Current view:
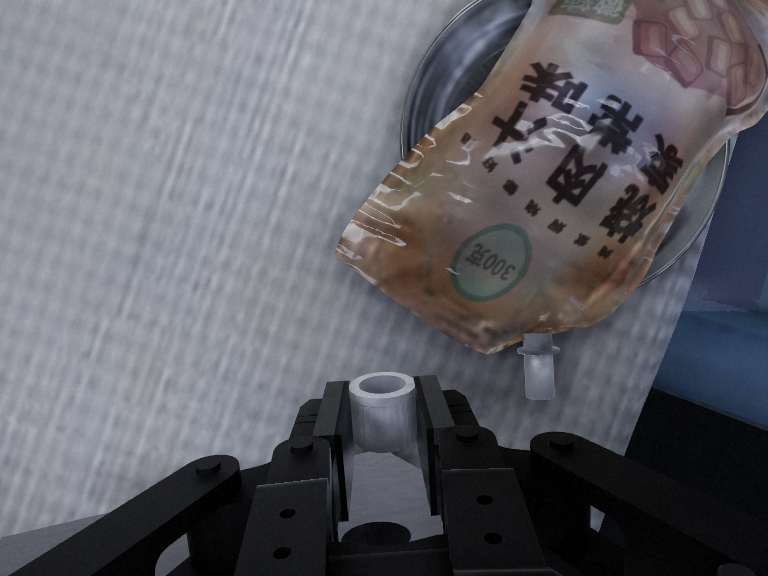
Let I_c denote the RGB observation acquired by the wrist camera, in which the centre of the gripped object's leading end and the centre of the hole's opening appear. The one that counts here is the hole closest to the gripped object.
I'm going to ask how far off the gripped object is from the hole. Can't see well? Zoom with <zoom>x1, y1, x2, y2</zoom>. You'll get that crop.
<zoom>260, 316, 520, 576</zoom>
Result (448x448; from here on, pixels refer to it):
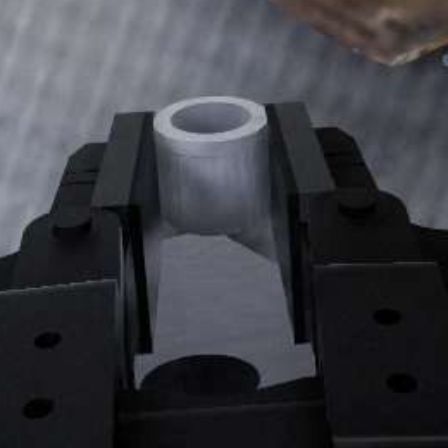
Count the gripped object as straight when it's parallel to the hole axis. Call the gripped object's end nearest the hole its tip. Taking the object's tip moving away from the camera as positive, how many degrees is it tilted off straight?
12°
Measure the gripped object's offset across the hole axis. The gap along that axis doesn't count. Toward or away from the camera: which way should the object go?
Toward the camera
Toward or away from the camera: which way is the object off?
Away from the camera
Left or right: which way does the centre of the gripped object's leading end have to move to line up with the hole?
Left
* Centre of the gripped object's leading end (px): (216, 209)
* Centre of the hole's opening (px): (200, 381)
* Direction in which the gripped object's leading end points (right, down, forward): [0.05, 0.98, 0.21]
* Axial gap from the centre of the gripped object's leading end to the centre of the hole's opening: 27.2 mm
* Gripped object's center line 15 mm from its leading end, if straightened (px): (209, 120)
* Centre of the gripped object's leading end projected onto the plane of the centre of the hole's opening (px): (227, 369)
